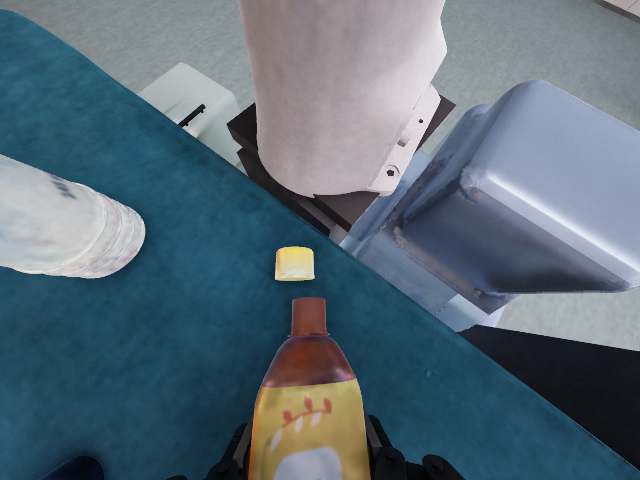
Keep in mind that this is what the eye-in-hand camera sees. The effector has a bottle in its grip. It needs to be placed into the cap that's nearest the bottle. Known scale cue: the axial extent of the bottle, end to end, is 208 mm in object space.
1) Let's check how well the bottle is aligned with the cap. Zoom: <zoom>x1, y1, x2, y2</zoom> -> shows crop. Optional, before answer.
<zoom>180, 240, 420, 480</zoom>
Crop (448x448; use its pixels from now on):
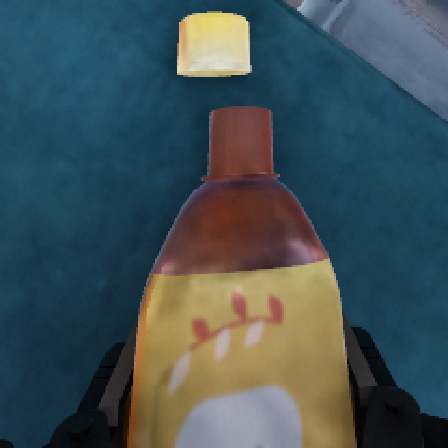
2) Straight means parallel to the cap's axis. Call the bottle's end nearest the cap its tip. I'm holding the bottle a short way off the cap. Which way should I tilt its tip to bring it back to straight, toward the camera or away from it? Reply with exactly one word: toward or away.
toward
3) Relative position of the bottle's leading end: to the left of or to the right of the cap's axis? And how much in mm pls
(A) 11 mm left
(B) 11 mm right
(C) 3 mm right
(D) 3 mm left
B
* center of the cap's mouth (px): (214, 72)
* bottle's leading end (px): (240, 112)
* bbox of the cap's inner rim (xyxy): [183, 69, 244, 75]
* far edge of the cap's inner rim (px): (215, 75)
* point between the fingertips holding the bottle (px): (240, 350)
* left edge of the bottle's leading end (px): (210, 113)
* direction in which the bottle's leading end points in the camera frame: [-0.04, -0.89, 0.45]
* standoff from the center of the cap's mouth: 17 mm
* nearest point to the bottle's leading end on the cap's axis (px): (214, 113)
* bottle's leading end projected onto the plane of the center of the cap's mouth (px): (239, 71)
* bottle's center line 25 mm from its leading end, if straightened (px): (241, 178)
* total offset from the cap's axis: 11 mm
